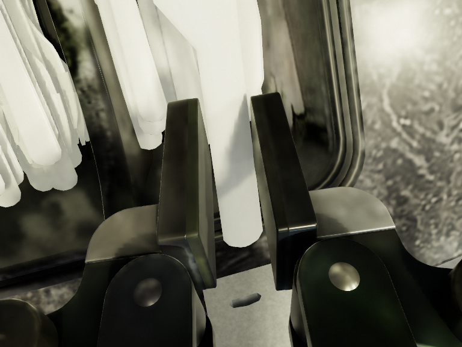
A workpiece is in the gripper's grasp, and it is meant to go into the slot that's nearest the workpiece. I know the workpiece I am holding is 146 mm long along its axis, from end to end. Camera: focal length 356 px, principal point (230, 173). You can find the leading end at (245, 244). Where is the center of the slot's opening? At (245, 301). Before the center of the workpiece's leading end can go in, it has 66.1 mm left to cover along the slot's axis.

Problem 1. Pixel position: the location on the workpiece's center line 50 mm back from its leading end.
(223, 121)
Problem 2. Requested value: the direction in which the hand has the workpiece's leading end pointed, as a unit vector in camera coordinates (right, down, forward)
[0.13, 0.72, 0.68]
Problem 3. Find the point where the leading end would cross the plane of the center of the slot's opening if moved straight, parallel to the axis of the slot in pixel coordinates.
(257, 309)
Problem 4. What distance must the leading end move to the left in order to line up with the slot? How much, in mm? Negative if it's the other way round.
+5
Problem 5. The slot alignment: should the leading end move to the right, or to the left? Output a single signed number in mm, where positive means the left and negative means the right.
+5
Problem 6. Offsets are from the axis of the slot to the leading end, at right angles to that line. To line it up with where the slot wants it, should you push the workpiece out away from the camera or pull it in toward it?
Push out
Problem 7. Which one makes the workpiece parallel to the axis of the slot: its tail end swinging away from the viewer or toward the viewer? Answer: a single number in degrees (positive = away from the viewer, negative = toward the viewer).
-8
